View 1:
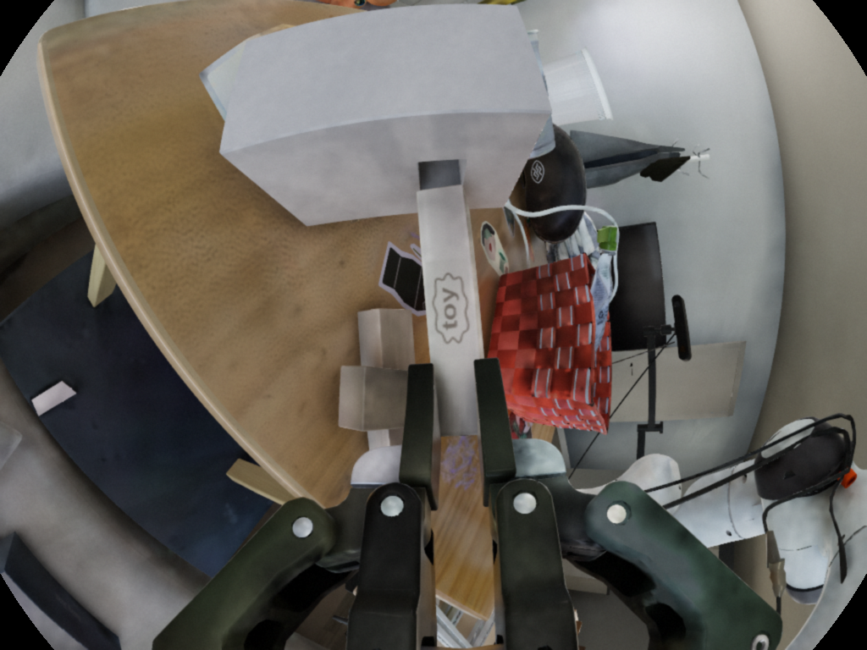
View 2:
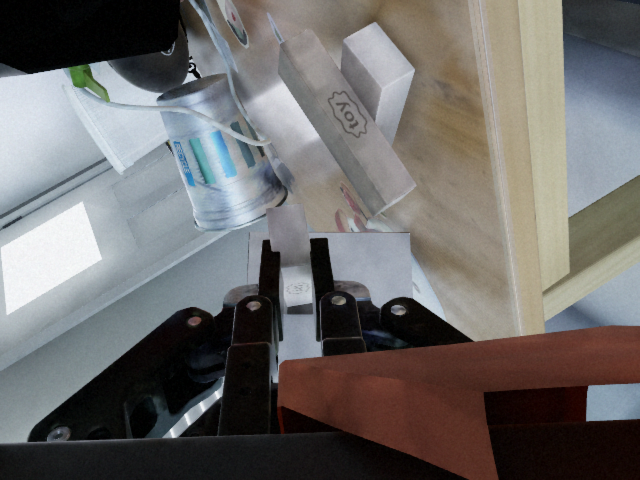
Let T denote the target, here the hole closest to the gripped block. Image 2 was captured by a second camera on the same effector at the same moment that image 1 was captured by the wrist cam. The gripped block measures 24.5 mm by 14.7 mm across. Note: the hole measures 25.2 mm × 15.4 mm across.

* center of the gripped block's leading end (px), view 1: x=445, y=200
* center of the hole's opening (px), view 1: x=441, y=178
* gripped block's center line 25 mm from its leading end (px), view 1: x=452, y=272
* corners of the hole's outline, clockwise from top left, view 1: x=416, y=162, x=467, y=158, x=462, y=191, x=420, y=194
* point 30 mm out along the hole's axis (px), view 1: x=449, y=263
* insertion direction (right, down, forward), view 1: [-0.08, -1.00, 0.03]
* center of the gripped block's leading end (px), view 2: x=297, y=281
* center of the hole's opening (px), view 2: x=298, y=290
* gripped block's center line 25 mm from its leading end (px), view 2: x=295, y=268
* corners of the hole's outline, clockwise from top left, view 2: x=284, y=266, x=313, y=266, x=313, y=314, x=283, y=314
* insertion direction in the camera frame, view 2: [-0.01, 0.30, 0.95]
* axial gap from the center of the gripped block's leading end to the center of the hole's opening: 7.2 mm
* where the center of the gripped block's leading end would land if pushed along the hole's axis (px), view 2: x=297, y=284
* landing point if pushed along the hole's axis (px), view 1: x=443, y=181
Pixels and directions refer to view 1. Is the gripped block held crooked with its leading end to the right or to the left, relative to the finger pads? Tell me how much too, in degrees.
1 deg left
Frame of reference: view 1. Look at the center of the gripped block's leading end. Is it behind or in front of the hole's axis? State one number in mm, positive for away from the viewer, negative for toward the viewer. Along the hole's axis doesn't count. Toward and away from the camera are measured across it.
3.1
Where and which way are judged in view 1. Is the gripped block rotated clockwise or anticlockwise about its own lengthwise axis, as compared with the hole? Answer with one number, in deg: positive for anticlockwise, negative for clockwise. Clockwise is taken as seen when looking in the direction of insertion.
10
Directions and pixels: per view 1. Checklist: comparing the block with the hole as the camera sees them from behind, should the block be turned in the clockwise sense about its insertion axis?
Yes
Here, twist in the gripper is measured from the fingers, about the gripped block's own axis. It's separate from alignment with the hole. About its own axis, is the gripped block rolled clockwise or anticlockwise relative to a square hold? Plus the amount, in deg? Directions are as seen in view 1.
6 deg anticlockwise
